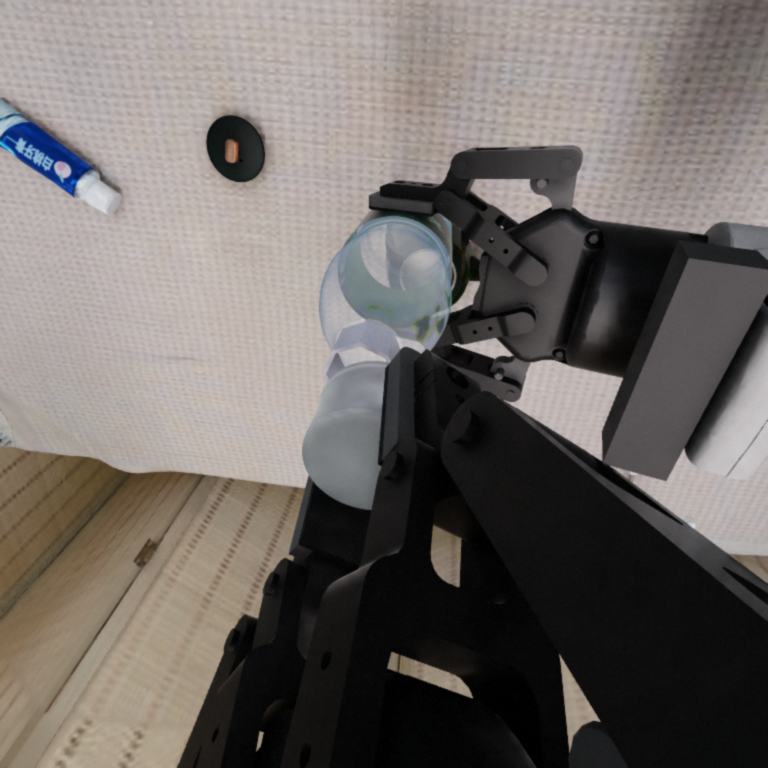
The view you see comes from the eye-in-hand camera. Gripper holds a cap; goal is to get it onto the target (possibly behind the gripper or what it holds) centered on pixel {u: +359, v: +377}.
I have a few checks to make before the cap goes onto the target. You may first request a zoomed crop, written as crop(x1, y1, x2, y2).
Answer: crop(270, 260, 540, 530)
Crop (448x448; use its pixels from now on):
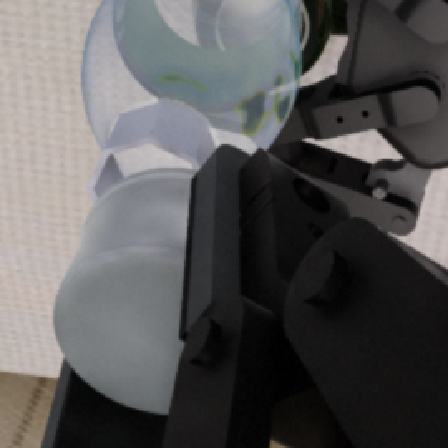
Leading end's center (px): (181, 254)
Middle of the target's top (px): (149, 194)
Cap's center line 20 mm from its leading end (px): (159, 334)
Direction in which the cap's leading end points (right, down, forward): [0.16, -0.53, 0.83]
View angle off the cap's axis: 37°
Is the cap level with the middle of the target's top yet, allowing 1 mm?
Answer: No
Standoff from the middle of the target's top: 31.5 mm
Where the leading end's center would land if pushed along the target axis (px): (202, 163)
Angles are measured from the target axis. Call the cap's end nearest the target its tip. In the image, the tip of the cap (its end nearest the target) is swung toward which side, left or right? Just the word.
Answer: right
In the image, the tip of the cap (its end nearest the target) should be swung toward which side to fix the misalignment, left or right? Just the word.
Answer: left
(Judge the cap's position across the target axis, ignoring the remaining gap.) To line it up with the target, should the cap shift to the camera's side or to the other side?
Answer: the other side
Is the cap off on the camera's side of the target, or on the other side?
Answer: the camera's side
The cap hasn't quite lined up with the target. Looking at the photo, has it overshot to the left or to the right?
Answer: It has overshot to the right.
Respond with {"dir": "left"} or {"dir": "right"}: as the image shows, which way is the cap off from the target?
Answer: {"dir": "right"}
